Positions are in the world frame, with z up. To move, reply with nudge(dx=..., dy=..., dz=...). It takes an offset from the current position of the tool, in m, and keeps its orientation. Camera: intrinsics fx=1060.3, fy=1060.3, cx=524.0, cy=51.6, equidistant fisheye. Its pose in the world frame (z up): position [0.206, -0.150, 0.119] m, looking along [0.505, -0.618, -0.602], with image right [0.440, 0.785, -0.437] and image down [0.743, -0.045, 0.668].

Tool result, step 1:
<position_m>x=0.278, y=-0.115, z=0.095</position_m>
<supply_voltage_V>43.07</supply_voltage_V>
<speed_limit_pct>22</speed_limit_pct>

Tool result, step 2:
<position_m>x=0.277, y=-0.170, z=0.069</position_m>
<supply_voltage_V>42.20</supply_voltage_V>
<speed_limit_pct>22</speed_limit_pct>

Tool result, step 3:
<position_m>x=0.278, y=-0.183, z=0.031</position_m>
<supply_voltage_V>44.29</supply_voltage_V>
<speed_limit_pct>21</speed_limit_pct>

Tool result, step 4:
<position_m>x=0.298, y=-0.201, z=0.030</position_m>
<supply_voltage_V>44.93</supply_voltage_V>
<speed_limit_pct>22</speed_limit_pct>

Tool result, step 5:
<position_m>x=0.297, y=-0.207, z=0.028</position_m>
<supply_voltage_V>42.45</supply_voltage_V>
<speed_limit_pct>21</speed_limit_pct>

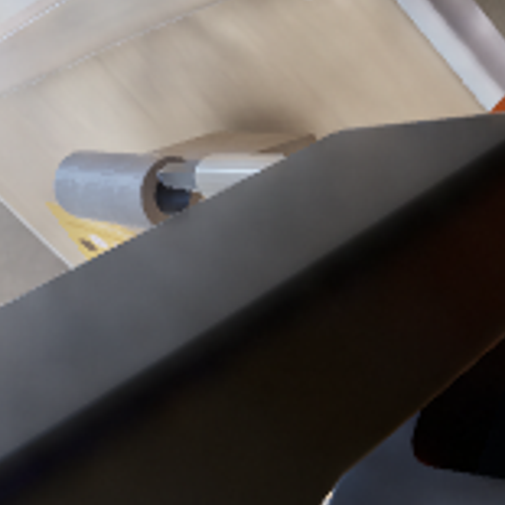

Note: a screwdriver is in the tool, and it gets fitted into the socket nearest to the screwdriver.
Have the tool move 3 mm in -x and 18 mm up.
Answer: nudge(dx=-0.003, dy=0.000, dz=0.018)

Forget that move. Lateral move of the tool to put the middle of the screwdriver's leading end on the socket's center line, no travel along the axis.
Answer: nudge(dx=0.006, dy=0.000, dz=0.000)
